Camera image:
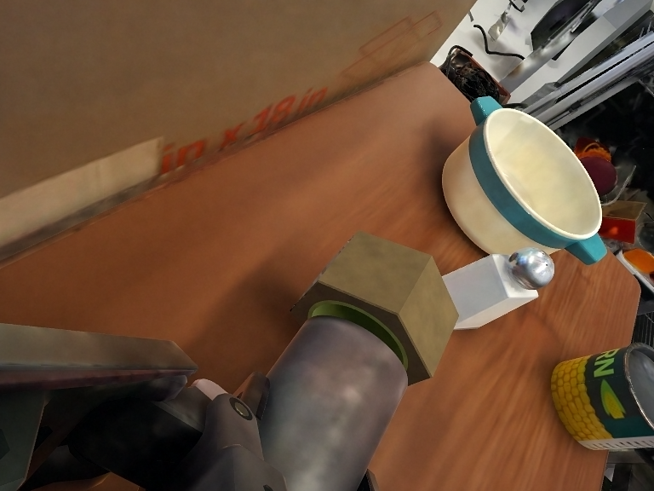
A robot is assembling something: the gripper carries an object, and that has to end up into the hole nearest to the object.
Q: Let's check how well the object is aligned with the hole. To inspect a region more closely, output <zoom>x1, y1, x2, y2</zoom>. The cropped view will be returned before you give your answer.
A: <zoom>210, 130, 530, 450</zoom>
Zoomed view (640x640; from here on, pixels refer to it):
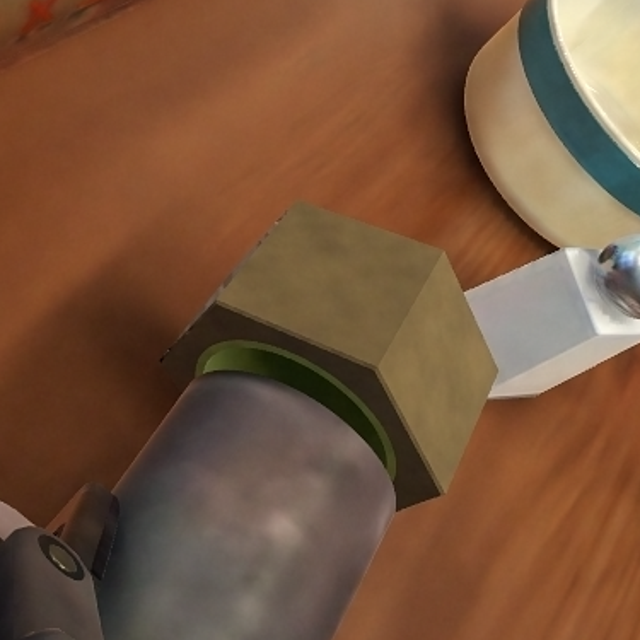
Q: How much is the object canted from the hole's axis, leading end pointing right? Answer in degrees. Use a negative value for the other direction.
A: 0
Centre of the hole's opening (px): (289, 424)
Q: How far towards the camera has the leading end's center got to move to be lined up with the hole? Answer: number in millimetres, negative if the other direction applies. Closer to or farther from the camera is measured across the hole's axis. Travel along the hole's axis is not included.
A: -21
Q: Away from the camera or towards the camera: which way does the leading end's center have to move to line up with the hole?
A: Away
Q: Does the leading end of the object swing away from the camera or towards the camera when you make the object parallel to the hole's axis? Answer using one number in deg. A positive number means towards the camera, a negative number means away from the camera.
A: 0
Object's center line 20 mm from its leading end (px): (230, 543)
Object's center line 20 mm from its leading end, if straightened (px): (230, 543)
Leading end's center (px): (284, 455)
